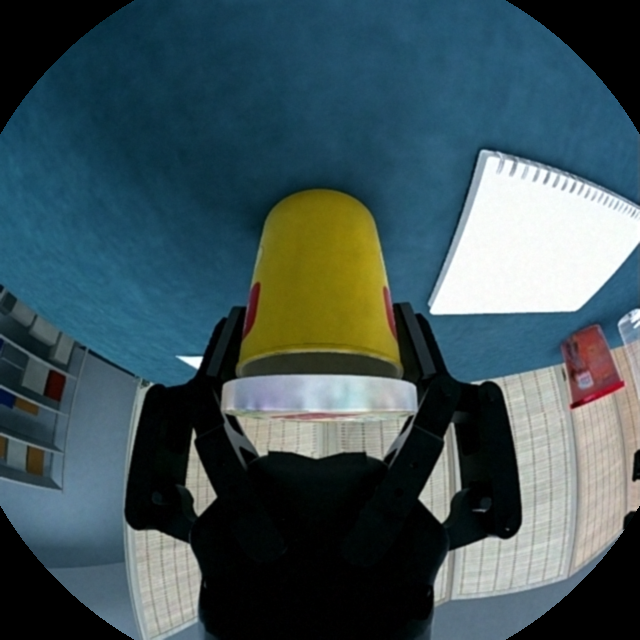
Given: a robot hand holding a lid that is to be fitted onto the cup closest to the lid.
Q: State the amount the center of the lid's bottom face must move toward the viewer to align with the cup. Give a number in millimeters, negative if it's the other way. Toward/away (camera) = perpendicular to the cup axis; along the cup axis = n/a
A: -5.6
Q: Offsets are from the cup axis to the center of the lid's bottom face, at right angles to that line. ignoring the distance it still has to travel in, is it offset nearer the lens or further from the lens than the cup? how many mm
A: nearer the lens, 5.6 mm
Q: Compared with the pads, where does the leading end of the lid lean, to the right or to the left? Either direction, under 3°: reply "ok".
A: ok
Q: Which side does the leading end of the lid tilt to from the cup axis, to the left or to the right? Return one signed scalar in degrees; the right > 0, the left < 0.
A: 0
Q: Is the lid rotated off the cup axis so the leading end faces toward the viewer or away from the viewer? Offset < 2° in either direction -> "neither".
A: Toward
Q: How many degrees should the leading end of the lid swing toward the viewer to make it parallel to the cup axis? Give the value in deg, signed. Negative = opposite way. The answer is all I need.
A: -5
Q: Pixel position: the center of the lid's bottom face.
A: (319, 395)
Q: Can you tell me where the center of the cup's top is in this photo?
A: (319, 382)
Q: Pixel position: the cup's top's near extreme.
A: (319, 349)
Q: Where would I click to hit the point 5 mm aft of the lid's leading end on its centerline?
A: (319, 408)
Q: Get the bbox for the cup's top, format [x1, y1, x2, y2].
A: [235, 350, 403, 399]
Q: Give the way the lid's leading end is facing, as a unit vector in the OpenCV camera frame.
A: [0.01, -0.90, 0.43]
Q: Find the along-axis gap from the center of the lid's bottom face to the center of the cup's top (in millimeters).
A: 6.7 mm
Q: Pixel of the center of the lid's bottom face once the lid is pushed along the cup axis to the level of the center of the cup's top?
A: (319, 378)
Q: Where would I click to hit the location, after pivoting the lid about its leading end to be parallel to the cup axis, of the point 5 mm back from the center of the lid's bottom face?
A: (319, 408)
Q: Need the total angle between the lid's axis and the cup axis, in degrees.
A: 5°
